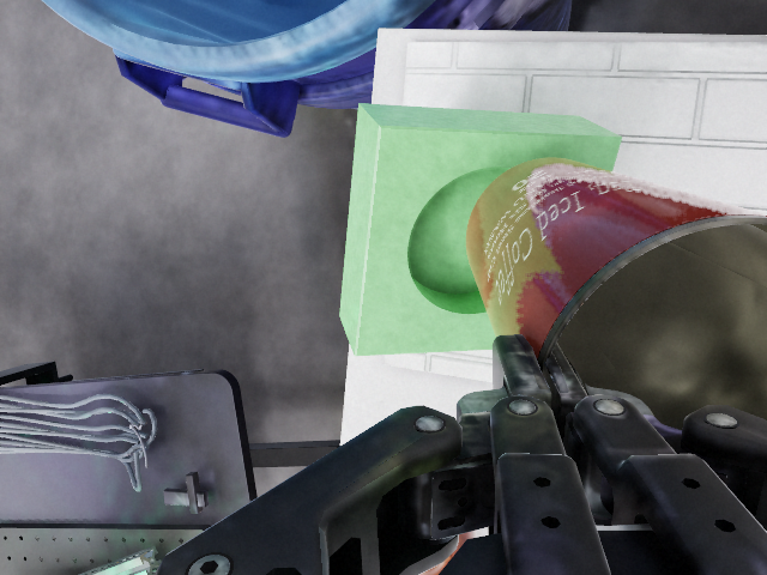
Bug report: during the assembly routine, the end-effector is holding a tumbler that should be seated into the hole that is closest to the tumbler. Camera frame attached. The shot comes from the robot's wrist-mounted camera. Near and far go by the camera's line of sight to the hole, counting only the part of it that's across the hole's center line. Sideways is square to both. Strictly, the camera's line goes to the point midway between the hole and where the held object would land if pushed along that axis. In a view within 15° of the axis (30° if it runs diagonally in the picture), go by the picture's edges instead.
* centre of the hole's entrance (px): [484, 244]
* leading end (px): [542, 235]
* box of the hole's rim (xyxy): [407, 167, 558, 313]
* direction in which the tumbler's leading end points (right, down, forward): [-0.06, -0.34, 0.94]
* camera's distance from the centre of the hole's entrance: 31.4 cm
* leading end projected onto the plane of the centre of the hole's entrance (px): [520, 215]
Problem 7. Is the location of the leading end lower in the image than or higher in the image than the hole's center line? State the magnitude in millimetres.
21.2 mm higher
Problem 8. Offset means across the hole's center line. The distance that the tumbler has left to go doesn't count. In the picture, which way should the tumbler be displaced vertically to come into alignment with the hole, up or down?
Down
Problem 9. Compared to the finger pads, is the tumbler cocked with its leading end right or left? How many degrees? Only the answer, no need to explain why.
5° left
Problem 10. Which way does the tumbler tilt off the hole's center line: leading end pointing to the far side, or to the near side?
far side
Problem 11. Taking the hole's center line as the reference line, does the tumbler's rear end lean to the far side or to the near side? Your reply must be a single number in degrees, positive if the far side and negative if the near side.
-14
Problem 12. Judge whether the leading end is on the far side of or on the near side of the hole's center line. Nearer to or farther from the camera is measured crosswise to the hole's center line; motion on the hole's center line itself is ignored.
far side
